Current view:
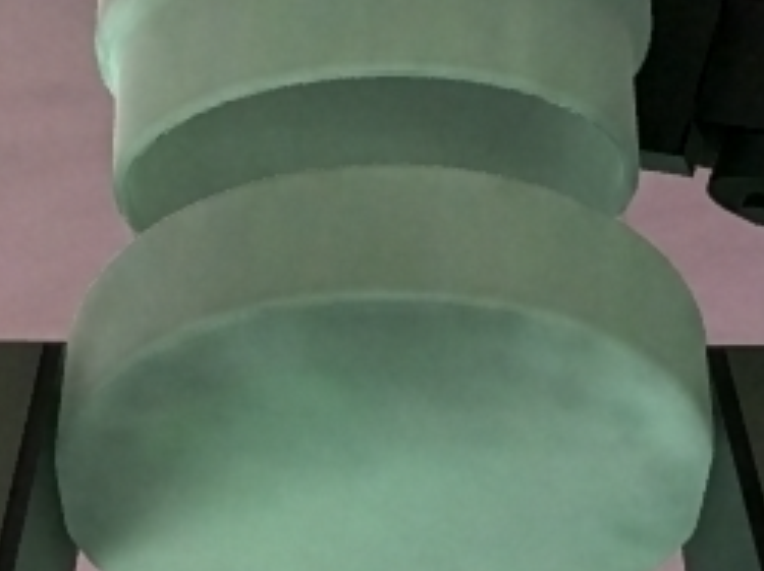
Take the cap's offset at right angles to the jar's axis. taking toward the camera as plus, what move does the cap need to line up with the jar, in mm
+2 mm
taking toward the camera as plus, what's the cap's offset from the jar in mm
-2 mm
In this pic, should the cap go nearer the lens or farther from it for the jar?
Nearer
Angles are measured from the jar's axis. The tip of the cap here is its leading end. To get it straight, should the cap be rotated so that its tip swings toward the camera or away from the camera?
Toward the camera
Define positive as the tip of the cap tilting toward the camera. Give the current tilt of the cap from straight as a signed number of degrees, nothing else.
-15
